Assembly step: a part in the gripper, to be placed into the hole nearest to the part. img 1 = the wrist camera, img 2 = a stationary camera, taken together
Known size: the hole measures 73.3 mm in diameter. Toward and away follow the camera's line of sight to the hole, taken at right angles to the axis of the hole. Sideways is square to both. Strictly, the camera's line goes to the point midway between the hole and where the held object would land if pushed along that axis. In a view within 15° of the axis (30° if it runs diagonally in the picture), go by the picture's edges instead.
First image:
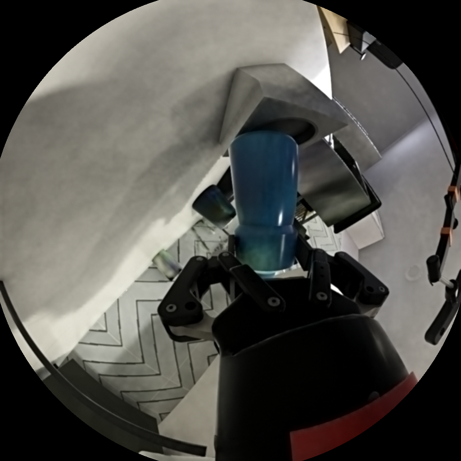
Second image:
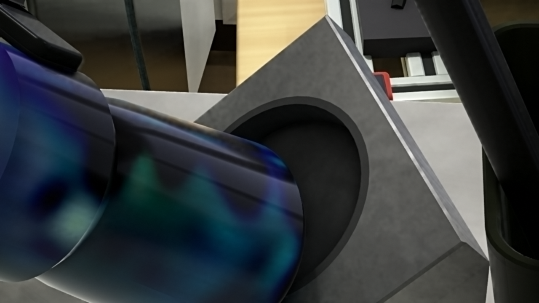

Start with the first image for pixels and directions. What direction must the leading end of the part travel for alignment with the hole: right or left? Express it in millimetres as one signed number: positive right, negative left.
+22
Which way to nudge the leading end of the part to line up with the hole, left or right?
right
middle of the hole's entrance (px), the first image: (282, 136)
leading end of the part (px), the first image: (263, 144)
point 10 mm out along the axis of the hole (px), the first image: (284, 145)
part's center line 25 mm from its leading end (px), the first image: (264, 167)
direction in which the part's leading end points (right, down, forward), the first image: [-0.02, -0.99, -0.11]
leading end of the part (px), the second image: (227, 244)
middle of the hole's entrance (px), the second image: (270, 196)
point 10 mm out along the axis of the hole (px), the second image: (254, 185)
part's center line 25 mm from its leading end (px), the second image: (180, 226)
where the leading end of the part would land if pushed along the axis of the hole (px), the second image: (238, 250)
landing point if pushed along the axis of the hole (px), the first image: (262, 139)
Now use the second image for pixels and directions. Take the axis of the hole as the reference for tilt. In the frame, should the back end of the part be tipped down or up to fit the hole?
up
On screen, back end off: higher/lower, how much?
Lower, 8°
